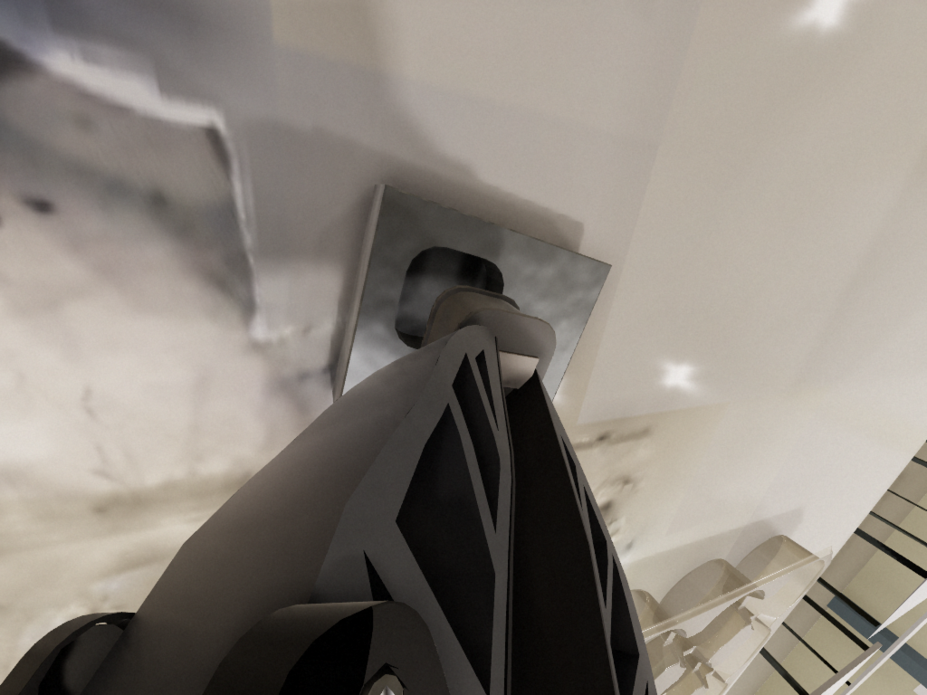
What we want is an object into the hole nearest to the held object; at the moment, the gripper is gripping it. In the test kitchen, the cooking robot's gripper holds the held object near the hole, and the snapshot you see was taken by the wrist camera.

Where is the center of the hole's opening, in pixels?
[451, 305]
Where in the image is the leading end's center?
[470, 335]
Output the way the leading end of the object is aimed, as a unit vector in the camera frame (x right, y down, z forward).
[-0.32, -0.41, 0.86]
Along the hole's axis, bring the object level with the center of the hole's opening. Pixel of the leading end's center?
[457, 322]
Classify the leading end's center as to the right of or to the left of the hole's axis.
right
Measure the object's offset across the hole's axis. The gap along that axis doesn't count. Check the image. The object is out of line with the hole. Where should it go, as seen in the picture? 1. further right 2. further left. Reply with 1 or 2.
2
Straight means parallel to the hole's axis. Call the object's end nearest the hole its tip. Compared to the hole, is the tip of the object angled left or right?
Right.
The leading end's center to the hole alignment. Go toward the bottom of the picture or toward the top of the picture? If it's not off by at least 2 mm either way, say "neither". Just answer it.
up
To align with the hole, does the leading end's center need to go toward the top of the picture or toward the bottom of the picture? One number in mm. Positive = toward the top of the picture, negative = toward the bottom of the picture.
5.7
